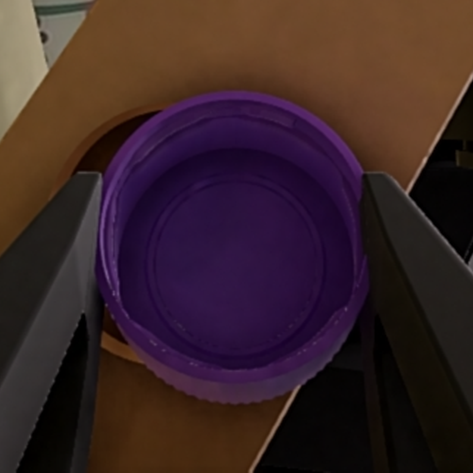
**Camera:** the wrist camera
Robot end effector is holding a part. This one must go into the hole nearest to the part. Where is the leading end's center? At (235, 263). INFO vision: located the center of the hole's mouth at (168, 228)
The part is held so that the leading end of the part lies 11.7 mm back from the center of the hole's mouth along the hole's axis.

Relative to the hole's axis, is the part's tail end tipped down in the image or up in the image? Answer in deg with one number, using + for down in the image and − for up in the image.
-18
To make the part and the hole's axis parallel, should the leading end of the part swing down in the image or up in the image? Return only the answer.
Up
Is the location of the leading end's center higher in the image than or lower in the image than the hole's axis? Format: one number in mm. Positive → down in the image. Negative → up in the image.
3.8
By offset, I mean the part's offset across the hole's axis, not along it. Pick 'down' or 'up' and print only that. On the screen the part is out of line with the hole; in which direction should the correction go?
up
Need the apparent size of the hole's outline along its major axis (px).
264
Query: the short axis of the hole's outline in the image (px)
248
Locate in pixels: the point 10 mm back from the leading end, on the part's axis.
(234, 241)
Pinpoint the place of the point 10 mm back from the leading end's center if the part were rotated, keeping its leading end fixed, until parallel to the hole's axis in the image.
(235, 269)
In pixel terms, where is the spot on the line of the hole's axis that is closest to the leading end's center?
(162, 231)
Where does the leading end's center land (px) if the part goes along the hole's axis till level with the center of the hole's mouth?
(235, 258)
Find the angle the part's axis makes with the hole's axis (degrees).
18
